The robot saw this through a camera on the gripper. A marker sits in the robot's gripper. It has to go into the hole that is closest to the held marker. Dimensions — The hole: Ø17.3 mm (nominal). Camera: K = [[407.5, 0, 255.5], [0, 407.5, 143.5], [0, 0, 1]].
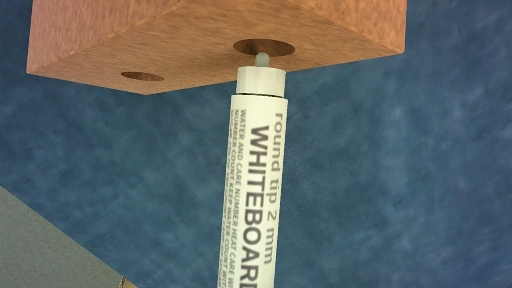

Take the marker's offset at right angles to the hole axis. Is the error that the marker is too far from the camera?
Yes
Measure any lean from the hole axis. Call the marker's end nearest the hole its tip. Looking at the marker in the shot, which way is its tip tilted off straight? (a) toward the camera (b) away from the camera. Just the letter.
a
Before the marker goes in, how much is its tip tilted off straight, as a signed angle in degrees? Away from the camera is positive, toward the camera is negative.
-5°
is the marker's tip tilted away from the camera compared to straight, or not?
no
